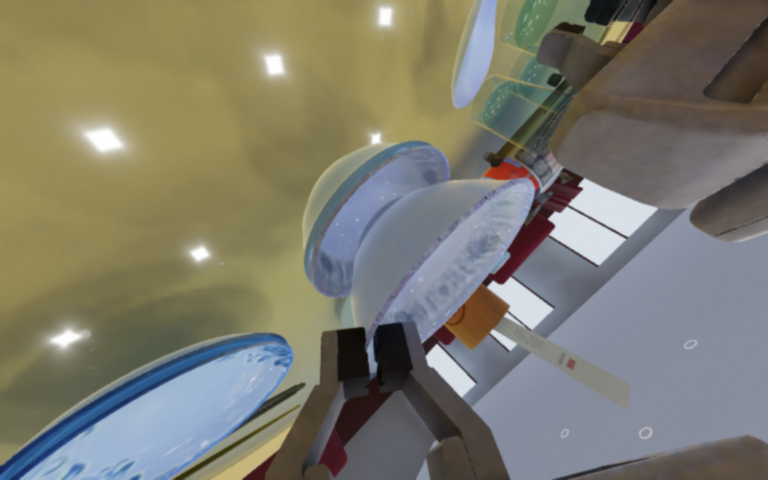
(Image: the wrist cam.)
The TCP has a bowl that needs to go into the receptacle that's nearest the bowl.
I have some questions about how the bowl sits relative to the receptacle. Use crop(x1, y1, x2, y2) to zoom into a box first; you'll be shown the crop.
crop(140, 60, 490, 410)
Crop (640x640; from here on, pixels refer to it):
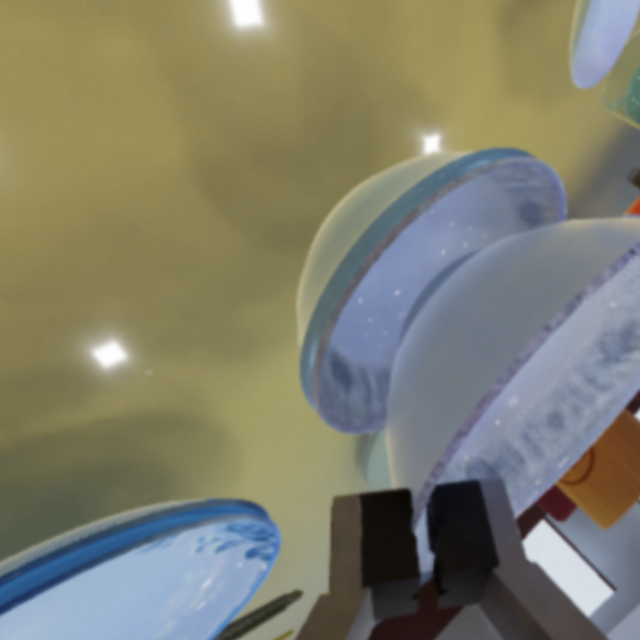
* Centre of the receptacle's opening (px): [458, 315]
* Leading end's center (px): [460, 315]
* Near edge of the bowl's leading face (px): [426, 285]
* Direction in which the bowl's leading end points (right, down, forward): [-0.63, -0.58, 0.51]
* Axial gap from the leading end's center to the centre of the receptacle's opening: 6 mm
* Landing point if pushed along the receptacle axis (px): [448, 305]
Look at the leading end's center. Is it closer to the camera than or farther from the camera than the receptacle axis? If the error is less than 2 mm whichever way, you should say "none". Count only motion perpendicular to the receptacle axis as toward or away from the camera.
Closer
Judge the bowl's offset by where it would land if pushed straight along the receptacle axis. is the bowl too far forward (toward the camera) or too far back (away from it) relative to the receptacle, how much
too far forward, 11 mm
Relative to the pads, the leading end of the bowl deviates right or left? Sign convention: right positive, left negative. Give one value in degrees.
-30
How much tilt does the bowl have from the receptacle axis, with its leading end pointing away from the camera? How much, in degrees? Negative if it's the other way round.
+6
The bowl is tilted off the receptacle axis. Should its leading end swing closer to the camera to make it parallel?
Yes
